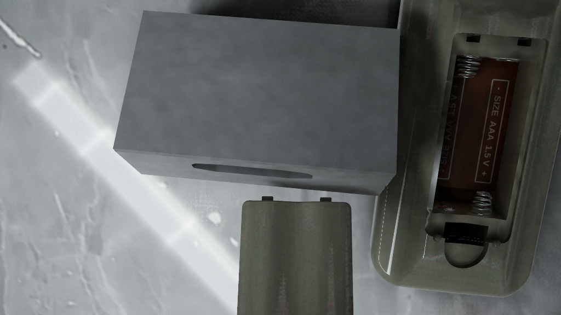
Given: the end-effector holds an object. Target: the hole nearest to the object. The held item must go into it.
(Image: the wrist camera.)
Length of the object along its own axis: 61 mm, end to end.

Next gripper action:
Swing the object's rear end 4° left, pivoting on its leading end. Move the object 11 mm left. Then push it straight in.
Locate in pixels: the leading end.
[296, 196]
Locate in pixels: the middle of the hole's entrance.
[252, 171]
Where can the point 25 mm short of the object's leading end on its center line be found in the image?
[295, 311]
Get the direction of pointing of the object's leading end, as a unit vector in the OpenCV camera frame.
[0.02, -0.96, 0.28]
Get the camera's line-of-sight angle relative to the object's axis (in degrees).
78°
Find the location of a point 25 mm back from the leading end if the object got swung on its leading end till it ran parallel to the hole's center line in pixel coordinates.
[286, 311]
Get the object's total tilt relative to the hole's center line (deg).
5°
